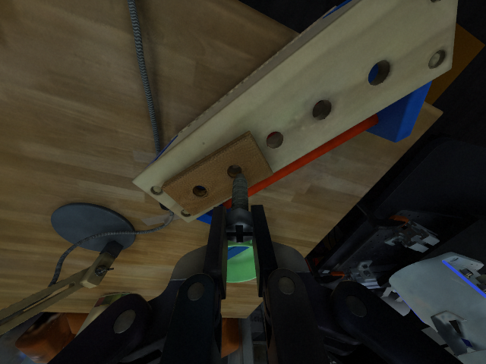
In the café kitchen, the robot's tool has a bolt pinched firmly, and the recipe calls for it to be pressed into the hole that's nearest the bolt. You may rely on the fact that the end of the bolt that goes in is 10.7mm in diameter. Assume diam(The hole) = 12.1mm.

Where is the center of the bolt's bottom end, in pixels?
(240, 176)
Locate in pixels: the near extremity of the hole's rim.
(233, 165)
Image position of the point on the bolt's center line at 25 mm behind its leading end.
(239, 199)
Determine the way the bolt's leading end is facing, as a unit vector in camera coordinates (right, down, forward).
[-0.01, -0.63, 0.78]
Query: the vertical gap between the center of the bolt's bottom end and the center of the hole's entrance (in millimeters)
7.9
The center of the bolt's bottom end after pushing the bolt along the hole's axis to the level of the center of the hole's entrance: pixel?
(239, 171)
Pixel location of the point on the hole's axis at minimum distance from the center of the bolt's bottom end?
(234, 176)
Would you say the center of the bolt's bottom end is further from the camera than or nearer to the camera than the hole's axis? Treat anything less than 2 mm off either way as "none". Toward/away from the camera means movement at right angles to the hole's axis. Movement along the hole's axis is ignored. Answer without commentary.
none
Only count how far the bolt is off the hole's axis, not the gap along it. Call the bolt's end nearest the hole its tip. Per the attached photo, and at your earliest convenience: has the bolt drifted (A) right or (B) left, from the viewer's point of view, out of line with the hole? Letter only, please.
A
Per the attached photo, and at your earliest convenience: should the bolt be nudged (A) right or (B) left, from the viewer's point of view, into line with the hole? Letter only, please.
B
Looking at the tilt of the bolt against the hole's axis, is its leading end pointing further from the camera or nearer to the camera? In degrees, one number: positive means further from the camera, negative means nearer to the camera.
-5
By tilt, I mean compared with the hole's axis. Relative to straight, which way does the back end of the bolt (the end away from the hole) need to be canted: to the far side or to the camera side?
Camera side
